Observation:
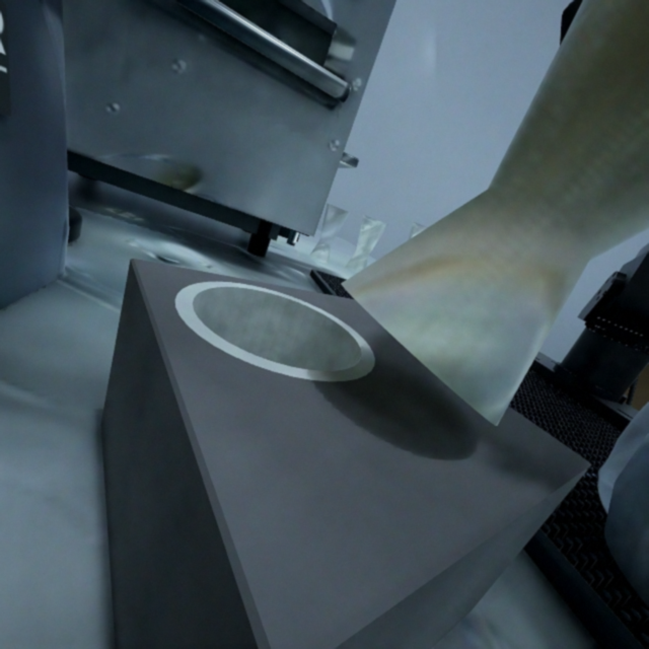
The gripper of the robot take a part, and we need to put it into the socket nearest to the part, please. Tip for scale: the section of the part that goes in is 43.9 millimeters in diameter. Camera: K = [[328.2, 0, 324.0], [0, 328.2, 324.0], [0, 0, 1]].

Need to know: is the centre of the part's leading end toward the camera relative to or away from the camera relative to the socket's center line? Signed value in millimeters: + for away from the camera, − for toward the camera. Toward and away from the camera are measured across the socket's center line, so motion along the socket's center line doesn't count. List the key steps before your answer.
Leading end at [413, 348], socket at [282, 322]
Gap along the axis ≈ 11.9 mm
Pushed straight in, it lands at [391, 391]
Its miss has a component of 19.8 px toward the camera
Scale that way ≈ 1.5 px/mm
Offset = 19.8 / 1.5 = 13.2 mm
Answer: -13.2
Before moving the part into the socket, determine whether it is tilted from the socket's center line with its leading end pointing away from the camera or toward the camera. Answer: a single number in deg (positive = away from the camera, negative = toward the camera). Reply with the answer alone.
-10
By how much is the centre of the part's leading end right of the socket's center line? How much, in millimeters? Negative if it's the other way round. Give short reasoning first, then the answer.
Leading end at [413, 348], socket at [282, 322]
Gap along the axis ≈ 11.9 mm
Pushed straight in, it lands at [391, 391]
Its miss has a component of 126.6 px right
Scale that way ≈ 3.88 px/mm
Offset = 126.6 / 3.88 = 32.6 mm
Answer: 32.6
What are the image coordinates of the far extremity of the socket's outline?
[302, 304]
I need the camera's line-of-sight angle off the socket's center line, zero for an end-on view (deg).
69
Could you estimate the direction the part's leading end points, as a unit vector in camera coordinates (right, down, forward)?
[-0.66, 0.73, 0.17]
